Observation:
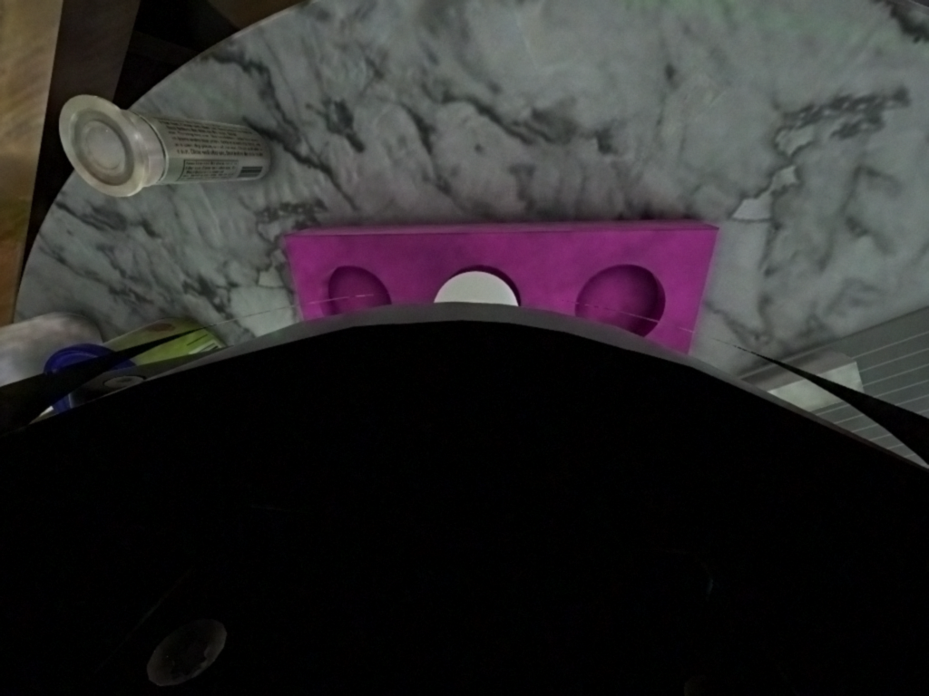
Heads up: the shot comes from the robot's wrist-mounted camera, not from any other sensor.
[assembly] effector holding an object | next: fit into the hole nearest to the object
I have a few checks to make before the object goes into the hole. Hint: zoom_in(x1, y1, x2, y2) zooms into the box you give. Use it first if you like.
zoom_in(390, 210, 540, 360)
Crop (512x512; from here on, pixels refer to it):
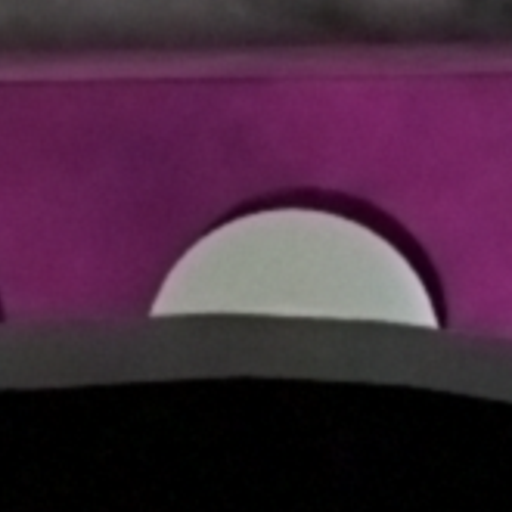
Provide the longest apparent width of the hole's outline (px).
277
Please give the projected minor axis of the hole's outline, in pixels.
261
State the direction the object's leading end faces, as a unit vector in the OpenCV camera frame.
[0.05, -0.44, 0.90]
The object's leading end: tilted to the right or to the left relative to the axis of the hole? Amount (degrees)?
6° left
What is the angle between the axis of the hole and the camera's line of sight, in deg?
20
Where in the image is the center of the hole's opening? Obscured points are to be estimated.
(307, 325)
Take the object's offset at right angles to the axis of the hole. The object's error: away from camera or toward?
Toward the camera.
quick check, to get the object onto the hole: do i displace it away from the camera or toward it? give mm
away from the camera, 1.7 mm
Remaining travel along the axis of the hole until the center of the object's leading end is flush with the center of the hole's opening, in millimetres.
17.2 mm
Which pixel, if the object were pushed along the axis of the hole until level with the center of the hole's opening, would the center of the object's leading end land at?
(305, 314)
